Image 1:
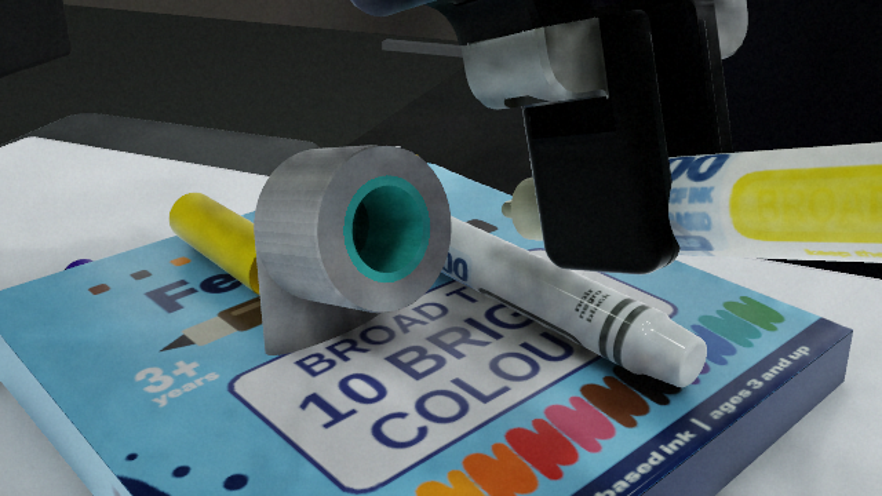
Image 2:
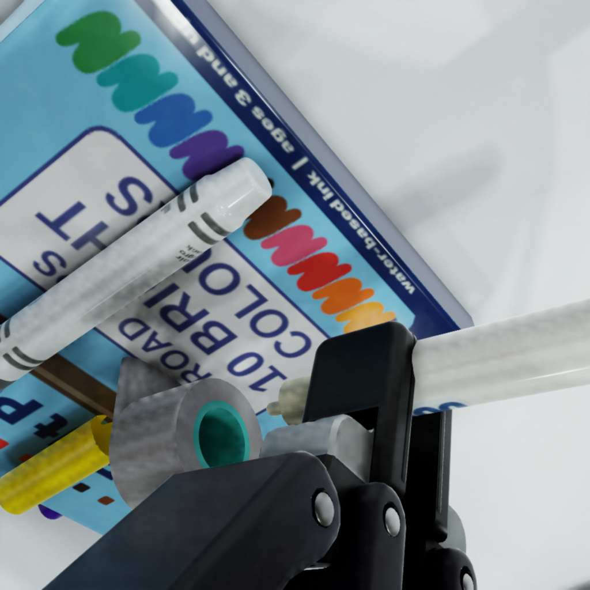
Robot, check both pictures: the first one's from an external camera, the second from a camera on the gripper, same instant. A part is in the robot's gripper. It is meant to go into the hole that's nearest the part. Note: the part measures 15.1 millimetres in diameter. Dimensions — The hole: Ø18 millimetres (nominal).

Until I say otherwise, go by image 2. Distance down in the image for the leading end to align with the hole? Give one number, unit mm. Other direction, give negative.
5
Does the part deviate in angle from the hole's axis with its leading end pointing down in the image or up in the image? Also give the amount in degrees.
2° up
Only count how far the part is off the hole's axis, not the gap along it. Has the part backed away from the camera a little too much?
No
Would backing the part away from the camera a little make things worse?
No
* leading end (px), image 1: (504, 209)
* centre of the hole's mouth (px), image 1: (388, 229)
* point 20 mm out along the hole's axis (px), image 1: (452, 233)
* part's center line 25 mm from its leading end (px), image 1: (606, 207)
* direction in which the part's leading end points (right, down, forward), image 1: [-0.63, -0.02, 0.78]
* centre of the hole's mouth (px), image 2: (222, 441)
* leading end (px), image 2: (267, 410)
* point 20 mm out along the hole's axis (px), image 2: (281, 426)
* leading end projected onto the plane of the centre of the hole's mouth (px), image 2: (195, 429)
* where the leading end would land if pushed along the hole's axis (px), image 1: (424, 207)
